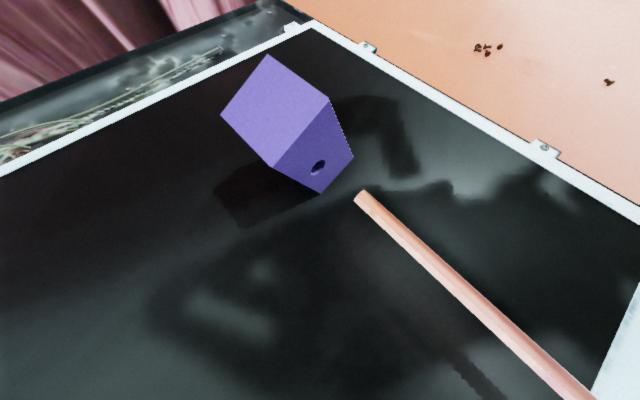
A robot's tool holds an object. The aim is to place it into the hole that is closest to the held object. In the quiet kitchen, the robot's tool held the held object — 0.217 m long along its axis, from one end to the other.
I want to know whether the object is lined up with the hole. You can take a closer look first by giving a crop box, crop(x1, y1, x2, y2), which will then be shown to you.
crop(280, 120, 410, 250)
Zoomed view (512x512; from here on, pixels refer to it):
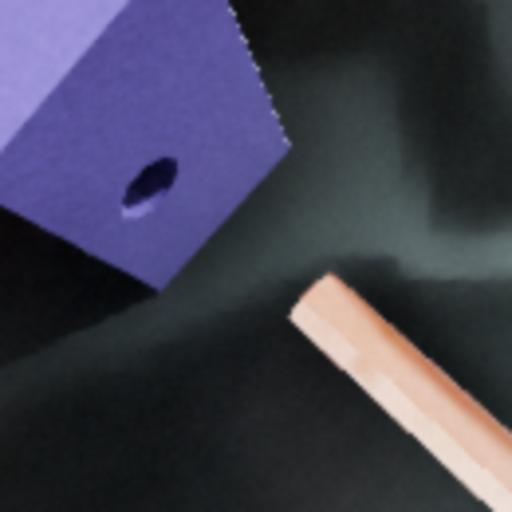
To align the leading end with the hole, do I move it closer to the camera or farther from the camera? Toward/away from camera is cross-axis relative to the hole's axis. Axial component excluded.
closer
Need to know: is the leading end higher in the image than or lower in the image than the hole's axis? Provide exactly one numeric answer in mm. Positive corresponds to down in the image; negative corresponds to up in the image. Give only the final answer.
-2.8
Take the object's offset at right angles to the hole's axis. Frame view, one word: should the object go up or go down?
down
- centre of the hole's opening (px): [149, 188]
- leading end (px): [310, 295]
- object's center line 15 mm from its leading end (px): [429, 405]
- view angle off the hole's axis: 64°
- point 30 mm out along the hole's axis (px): [372, 392]
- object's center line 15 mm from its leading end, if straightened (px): [431, 403]
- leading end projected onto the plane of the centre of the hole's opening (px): [176, 176]
